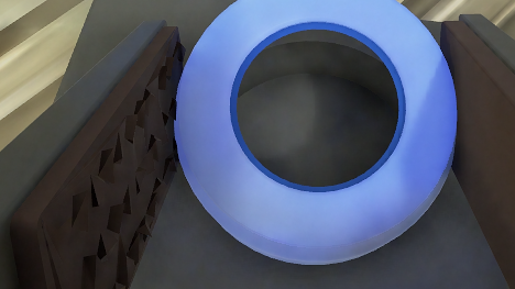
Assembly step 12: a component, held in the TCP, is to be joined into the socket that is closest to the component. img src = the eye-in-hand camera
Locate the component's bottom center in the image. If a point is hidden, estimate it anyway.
x=313, y=132
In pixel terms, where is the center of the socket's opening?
x=311, y=139
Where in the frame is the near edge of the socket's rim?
x=305, y=259
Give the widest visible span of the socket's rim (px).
240
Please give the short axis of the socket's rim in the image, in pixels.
218
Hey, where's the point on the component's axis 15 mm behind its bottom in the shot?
x=316, y=112
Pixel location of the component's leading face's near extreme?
x=307, y=264
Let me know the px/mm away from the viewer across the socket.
4.8
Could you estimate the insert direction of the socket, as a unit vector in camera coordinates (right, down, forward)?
[-0.01, 0.50, 0.87]
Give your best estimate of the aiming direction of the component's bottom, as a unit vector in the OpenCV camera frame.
[-0.02, 0.26, 0.97]
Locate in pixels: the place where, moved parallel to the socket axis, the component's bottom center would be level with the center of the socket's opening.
x=312, y=153
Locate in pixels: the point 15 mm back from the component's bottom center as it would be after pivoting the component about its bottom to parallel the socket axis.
x=316, y=89
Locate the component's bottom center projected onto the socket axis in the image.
x=312, y=118
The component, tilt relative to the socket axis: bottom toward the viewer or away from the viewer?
Away
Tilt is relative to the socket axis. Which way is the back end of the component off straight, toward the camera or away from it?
Toward the camera, by 15°.
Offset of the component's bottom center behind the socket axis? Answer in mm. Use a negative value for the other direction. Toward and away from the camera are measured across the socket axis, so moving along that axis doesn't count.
-2.7
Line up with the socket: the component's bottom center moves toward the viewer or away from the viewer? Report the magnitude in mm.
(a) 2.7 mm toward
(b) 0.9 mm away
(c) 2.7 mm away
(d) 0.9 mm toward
c
